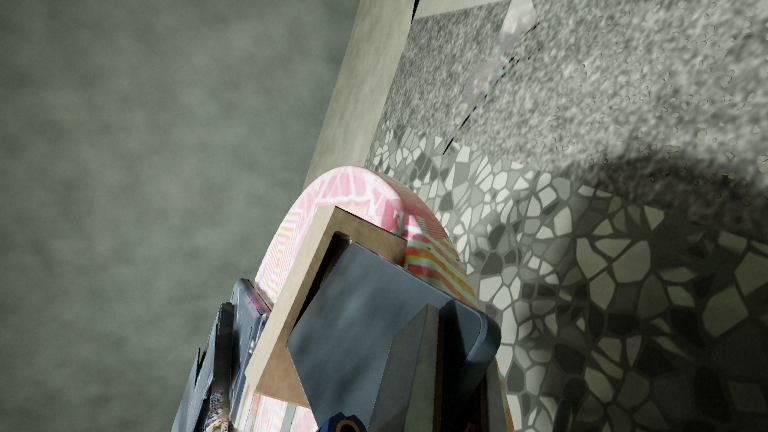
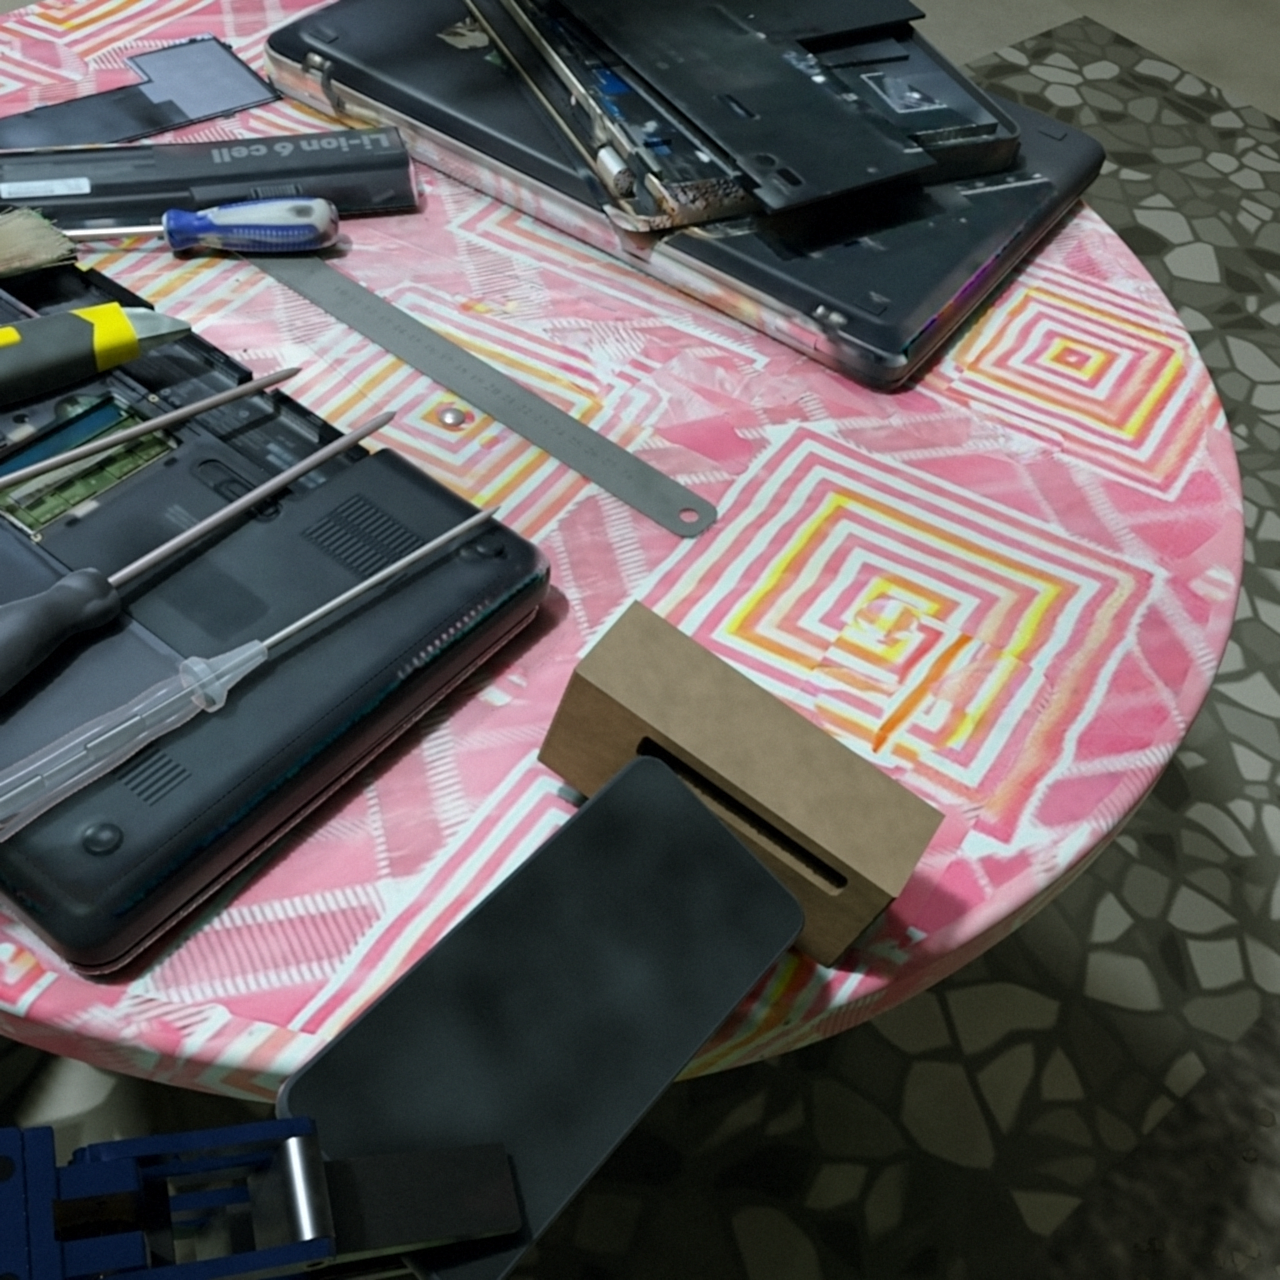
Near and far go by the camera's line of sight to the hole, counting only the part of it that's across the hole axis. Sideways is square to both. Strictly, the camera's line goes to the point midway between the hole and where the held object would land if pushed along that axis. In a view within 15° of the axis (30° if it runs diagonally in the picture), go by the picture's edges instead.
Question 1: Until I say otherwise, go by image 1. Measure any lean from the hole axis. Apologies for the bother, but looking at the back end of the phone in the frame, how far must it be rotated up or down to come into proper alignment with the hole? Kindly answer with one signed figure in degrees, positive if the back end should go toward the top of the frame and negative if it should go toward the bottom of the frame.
+6.9°
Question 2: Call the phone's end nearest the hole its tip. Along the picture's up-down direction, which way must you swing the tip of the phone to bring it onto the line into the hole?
Downward
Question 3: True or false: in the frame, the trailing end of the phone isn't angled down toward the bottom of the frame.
False
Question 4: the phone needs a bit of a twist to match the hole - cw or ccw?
ccw
